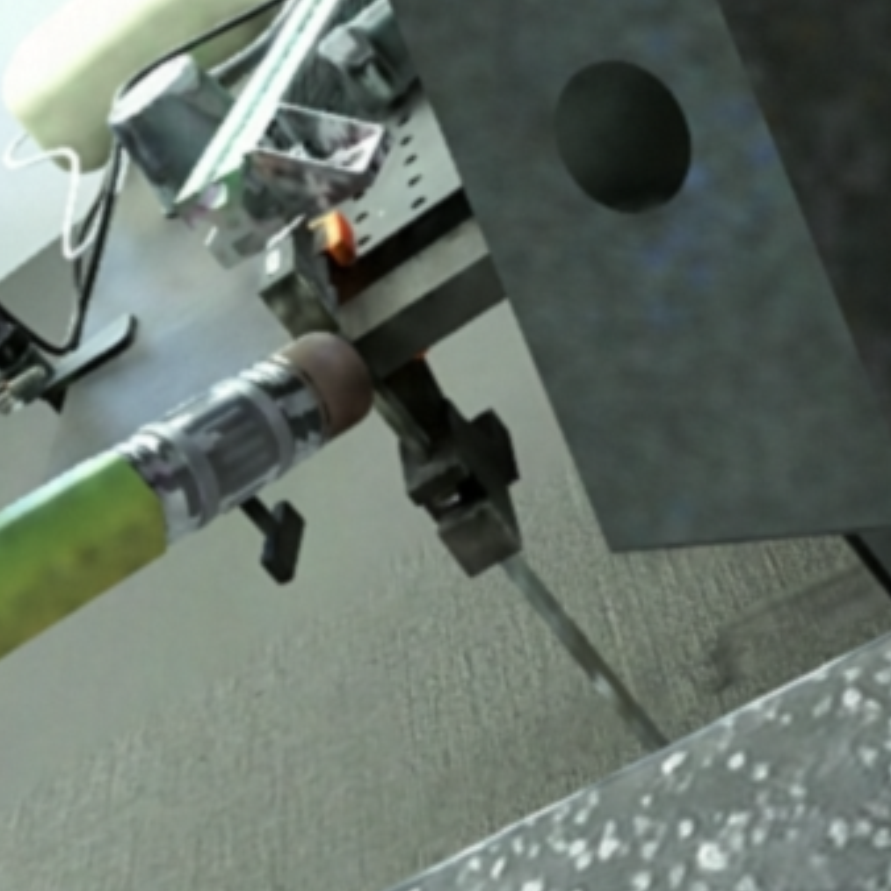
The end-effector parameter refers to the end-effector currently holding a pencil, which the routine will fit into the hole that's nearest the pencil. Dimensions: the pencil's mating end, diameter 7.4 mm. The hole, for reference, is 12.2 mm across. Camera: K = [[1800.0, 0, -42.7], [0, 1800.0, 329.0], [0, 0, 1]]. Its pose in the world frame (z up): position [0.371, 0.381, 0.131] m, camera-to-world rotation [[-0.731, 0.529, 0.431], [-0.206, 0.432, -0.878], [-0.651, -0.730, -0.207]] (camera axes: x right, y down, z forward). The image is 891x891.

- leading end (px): (338, 375)
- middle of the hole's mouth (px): (620, 137)
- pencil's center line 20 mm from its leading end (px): (120, 509)
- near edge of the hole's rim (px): (681, 107)
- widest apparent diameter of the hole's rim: 159 px
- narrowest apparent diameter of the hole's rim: 129 px
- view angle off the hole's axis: 40°
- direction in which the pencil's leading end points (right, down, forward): [0.78, -0.40, 0.48]
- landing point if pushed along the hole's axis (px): (656, 218)

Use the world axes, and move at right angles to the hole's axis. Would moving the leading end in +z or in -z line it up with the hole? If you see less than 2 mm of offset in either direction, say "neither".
+z

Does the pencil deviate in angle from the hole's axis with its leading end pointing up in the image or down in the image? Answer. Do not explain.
up

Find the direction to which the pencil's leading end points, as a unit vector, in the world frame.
[-0.57, -0.76, -0.31]

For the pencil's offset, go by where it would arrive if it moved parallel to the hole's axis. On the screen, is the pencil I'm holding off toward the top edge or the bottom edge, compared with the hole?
bottom

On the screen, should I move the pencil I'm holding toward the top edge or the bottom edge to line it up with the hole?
top

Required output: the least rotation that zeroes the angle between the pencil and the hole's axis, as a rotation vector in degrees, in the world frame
[4, -3, 0]

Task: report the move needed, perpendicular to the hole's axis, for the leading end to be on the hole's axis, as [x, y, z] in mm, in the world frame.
[-1.3, -2.3, 6.3]
